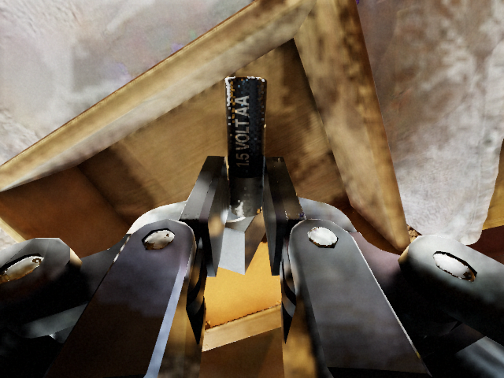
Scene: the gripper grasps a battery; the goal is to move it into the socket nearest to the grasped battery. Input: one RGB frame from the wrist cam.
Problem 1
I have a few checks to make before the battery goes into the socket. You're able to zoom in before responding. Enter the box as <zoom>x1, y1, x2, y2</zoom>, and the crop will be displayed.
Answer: <zoom>160, 80, 370, 290</zoom>
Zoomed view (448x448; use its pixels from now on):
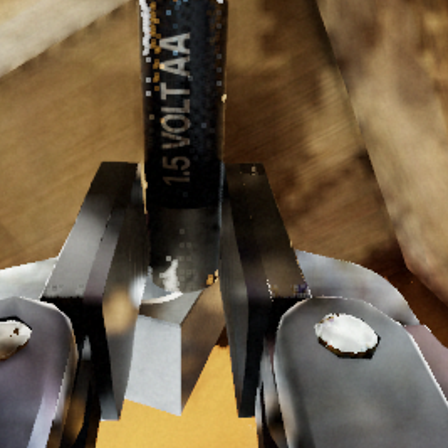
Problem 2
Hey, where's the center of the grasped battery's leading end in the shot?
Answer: [184, 280]
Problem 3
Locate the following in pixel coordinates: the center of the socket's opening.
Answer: [149, 279]
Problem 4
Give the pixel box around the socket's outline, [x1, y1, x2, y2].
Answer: [114, 262, 184, 299]
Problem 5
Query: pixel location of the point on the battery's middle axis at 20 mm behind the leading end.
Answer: [183, 186]
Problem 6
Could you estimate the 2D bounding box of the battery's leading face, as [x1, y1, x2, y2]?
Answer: [150, 264, 217, 299]
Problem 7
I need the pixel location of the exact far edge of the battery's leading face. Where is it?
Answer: [182, 264]
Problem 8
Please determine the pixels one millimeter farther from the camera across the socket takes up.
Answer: 2.5
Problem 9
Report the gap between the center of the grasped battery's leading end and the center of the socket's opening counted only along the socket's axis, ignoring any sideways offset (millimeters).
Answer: 2
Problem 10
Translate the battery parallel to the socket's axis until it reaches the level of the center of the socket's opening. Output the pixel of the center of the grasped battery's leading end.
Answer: [184, 290]
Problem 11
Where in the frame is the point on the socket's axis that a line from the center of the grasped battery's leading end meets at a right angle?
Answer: [149, 269]
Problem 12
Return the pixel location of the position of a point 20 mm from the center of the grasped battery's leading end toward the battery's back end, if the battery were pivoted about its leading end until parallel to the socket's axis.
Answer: [184, 187]
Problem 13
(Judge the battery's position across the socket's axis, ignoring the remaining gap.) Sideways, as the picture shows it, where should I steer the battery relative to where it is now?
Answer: Further left
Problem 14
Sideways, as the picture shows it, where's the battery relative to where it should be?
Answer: Too far right
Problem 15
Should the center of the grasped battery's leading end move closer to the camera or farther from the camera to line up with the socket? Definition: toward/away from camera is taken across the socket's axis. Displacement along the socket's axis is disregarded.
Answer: Farther
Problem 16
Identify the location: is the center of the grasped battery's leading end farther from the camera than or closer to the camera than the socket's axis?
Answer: Closer
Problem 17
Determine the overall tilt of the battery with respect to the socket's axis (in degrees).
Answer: 1
